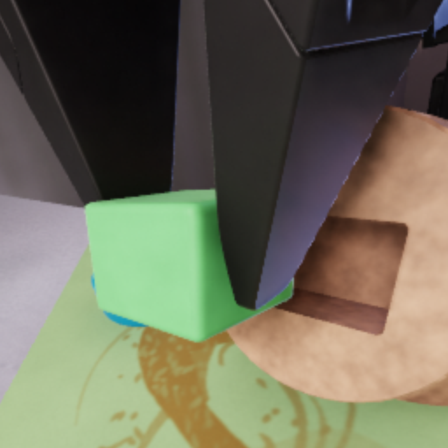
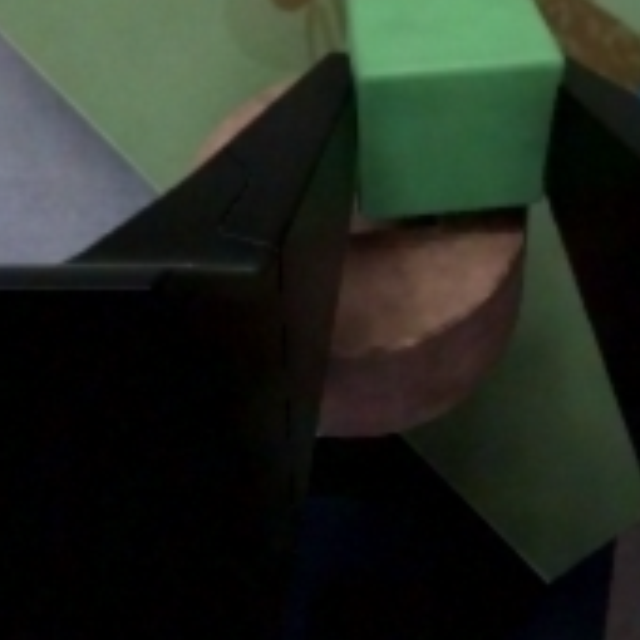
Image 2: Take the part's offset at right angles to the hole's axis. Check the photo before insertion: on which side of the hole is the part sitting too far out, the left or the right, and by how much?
The right, 14.0 mm

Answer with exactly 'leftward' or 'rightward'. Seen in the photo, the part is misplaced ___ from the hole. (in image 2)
rightward

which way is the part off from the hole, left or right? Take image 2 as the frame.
right

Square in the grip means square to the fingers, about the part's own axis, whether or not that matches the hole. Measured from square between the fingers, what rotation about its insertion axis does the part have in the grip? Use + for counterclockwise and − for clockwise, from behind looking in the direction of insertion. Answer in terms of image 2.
6°

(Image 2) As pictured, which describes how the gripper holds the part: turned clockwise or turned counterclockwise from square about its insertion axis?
It's held turned counterclockwise from square.

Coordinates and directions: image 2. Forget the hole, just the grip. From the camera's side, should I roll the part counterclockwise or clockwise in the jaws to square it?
clockwise

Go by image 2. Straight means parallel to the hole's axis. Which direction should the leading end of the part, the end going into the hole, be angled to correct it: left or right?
right

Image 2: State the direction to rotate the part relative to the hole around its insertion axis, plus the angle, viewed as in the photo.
clockwise, 4°

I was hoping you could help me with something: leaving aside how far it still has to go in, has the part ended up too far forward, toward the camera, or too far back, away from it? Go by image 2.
forward

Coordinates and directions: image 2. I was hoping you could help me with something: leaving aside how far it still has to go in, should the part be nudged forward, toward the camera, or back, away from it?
back

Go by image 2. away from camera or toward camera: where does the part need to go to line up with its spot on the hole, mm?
away from camera, 5.0 mm
